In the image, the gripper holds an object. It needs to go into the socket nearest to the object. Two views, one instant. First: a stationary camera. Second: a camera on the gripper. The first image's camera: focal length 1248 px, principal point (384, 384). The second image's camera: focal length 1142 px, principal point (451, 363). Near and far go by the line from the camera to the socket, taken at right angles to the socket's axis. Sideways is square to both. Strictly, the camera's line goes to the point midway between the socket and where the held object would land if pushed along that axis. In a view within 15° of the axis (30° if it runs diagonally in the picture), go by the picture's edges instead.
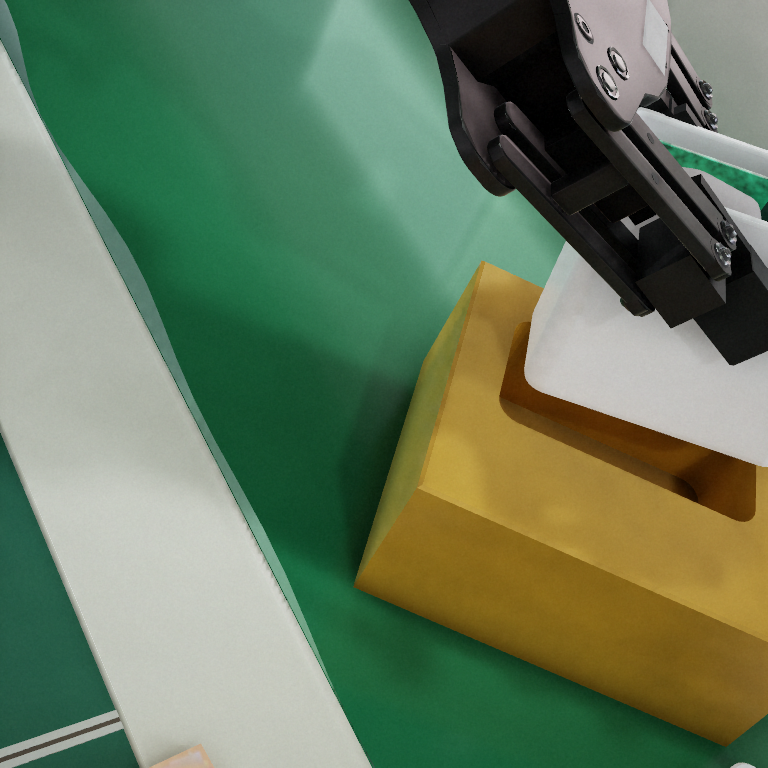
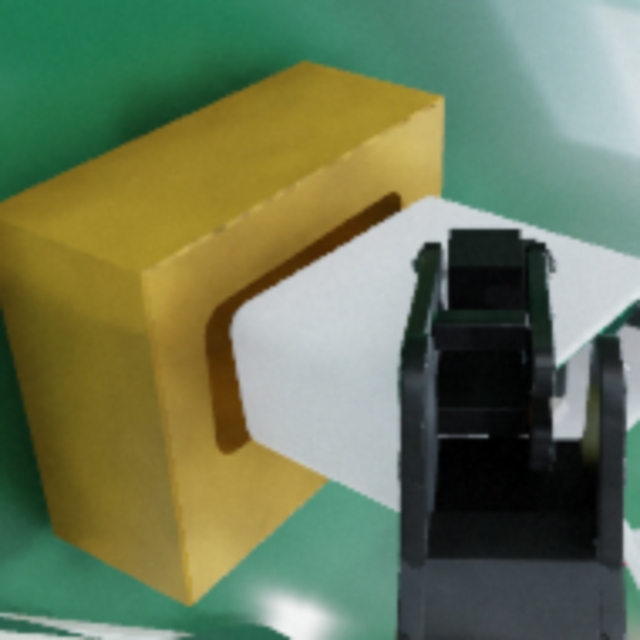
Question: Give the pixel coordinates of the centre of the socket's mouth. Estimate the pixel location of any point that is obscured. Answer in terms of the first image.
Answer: (633, 418)
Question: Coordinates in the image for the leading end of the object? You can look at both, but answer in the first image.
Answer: (651, 388)
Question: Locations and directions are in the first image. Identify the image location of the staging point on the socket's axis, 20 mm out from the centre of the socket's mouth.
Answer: (678, 361)
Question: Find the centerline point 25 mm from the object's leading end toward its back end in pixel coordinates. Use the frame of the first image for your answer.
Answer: (699, 304)
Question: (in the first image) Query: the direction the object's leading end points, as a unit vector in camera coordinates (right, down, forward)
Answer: [-0.27, 0.71, 0.65]
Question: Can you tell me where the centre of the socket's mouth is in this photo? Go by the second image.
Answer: (315, 316)
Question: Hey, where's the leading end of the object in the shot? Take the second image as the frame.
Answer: (345, 311)
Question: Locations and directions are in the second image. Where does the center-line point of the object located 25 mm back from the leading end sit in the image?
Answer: (445, 350)
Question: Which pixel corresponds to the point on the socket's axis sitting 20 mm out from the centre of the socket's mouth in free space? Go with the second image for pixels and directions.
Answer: (398, 347)
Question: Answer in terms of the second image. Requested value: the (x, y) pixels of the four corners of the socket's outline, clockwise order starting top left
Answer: (201, 315), (402, 184), (402, 317), (218, 465)
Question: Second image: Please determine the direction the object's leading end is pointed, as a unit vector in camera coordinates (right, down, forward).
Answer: [-0.79, -0.31, 0.52]
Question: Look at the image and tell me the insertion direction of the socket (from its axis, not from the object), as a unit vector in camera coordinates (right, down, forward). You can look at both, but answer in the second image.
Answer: [-0.85, -0.32, 0.42]
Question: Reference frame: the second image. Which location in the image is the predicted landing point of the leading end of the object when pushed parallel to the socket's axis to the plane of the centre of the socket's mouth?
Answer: (315, 300)
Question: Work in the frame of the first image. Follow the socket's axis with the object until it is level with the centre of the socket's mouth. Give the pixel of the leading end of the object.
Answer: (635, 408)
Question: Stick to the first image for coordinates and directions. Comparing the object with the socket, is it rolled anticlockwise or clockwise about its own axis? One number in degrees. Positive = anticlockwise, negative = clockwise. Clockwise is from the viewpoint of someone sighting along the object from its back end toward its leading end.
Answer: 1
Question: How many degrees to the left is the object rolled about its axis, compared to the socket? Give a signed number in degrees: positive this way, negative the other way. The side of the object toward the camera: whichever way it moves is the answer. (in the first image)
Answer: -1
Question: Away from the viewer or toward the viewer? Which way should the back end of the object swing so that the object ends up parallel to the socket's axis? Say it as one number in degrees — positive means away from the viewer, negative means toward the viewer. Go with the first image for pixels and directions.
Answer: -1
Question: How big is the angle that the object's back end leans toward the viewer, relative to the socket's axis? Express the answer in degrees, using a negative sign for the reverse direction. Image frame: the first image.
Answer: -1
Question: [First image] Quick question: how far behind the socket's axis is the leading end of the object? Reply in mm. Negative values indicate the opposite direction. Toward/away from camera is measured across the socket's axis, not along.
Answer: 3
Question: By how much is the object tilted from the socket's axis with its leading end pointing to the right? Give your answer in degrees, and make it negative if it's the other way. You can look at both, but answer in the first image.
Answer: 7
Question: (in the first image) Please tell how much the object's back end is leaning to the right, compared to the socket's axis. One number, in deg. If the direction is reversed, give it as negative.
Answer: -7
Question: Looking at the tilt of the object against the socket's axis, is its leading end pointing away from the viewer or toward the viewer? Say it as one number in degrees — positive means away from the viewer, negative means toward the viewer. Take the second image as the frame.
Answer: 7
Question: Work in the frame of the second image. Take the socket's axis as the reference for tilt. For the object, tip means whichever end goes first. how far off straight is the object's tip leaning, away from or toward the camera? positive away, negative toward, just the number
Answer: +7°
